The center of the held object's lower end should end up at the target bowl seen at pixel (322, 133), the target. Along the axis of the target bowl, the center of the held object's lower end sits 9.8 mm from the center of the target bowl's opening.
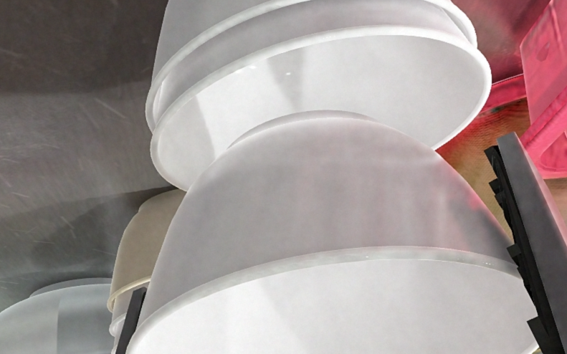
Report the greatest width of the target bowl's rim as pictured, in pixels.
334 px
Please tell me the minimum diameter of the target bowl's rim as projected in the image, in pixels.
144 px
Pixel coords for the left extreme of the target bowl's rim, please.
(164, 173)
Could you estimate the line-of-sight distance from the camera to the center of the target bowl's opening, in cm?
18.3 cm
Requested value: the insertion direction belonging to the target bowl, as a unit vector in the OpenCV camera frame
[-0.19, -0.87, 0.45]
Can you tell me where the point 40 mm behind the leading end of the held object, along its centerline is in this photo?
(333, 315)
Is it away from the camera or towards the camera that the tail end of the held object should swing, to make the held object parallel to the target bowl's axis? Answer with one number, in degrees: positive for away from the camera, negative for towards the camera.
13
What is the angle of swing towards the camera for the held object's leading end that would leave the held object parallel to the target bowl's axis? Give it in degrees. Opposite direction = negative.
13
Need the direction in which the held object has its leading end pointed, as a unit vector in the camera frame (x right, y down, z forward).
[-0.08, -0.77, 0.63]
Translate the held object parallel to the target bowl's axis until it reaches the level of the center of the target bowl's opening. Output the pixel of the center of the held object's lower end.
(302, 138)
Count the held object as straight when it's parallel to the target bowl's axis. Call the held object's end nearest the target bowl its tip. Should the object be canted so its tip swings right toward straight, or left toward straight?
Left
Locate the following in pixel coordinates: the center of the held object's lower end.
(310, 171)
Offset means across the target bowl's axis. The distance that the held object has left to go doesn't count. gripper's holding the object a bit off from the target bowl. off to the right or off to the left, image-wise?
to the left
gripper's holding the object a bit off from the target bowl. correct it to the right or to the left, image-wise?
to the right
